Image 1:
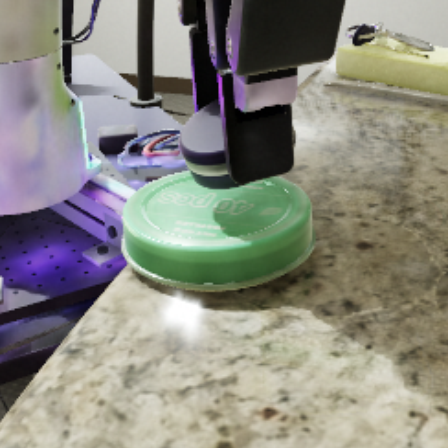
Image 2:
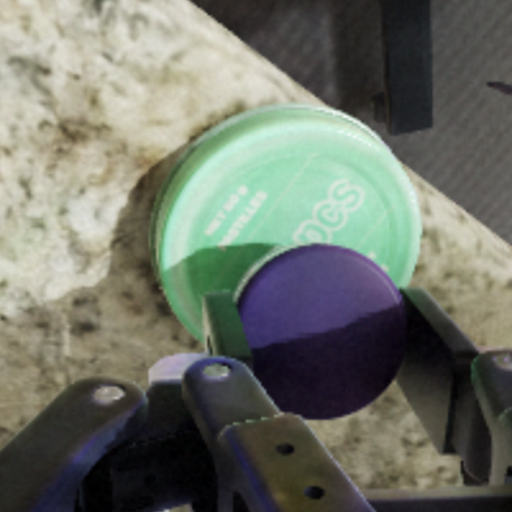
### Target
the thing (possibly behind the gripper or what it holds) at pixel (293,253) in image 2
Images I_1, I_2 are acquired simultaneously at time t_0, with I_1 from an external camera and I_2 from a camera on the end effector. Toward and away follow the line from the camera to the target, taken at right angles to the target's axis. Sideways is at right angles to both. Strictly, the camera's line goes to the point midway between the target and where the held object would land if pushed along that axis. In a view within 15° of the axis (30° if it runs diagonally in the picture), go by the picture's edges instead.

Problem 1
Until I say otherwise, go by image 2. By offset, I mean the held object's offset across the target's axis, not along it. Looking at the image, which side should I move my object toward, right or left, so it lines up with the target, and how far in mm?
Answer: Right, 5.4 mm

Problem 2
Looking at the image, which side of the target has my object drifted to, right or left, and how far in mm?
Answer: Left, 5.4 mm

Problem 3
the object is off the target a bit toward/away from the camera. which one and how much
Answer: away, 8.9 mm

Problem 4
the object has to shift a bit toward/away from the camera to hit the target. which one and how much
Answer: toward, 8.9 mm

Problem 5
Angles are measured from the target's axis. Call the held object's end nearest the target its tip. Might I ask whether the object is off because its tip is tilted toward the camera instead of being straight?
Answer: No

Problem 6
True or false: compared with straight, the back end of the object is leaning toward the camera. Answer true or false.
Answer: true
